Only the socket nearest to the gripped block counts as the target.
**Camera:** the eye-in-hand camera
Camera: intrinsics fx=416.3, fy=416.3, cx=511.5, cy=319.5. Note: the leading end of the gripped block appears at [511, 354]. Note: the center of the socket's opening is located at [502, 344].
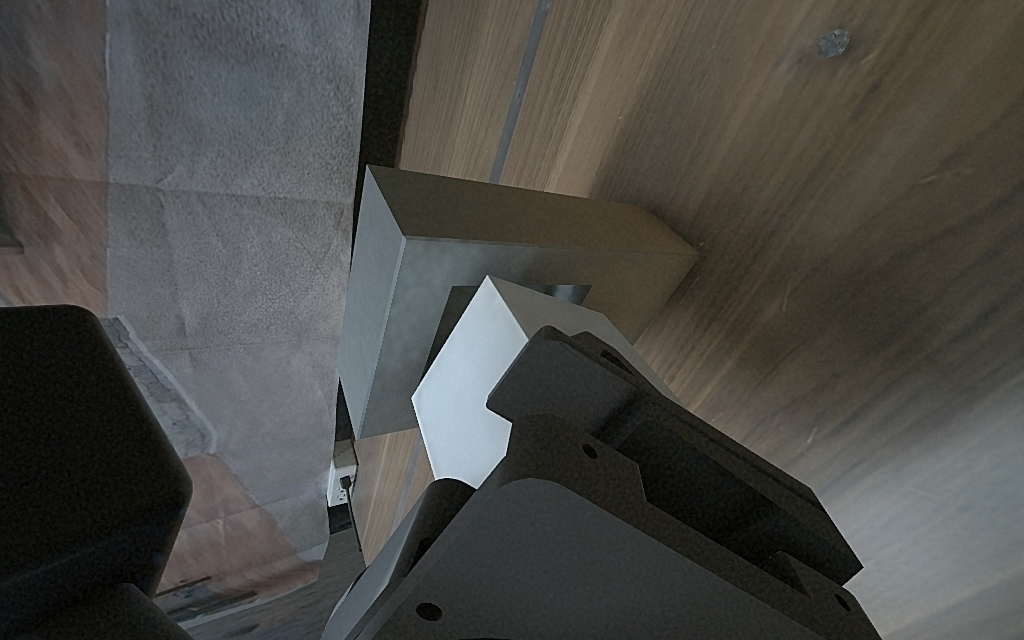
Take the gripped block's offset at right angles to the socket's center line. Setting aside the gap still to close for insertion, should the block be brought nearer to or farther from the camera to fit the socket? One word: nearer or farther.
farther
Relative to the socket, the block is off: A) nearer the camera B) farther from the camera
A
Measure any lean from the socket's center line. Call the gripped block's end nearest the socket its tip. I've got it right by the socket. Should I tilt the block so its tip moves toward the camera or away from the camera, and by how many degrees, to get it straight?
Tip toward the camera, 7°
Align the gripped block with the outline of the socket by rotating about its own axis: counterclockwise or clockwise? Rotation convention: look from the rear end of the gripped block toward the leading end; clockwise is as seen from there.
Counterclockwise
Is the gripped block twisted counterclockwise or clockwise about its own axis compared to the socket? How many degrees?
14° clockwise
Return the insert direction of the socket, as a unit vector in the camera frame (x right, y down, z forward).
[-0.44, -0.68, 0.59]
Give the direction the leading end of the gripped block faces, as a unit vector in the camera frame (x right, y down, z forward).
[-0.38, -0.62, 0.69]
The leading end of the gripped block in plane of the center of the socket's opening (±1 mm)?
No
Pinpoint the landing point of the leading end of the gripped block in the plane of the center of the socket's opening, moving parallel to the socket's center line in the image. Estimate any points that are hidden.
[500, 336]
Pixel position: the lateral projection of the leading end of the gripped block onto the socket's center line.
[512, 361]
